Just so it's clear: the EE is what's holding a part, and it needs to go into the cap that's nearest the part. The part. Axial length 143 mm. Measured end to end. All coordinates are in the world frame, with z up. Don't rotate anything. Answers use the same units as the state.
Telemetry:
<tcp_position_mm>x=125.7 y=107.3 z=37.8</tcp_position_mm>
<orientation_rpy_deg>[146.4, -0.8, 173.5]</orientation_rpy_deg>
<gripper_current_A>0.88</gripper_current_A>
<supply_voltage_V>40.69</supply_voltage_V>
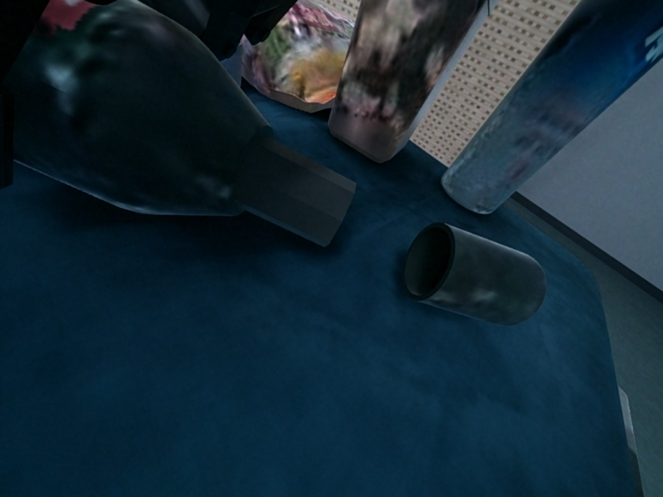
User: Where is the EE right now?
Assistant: x=125.7 y=107.3 z=37.8
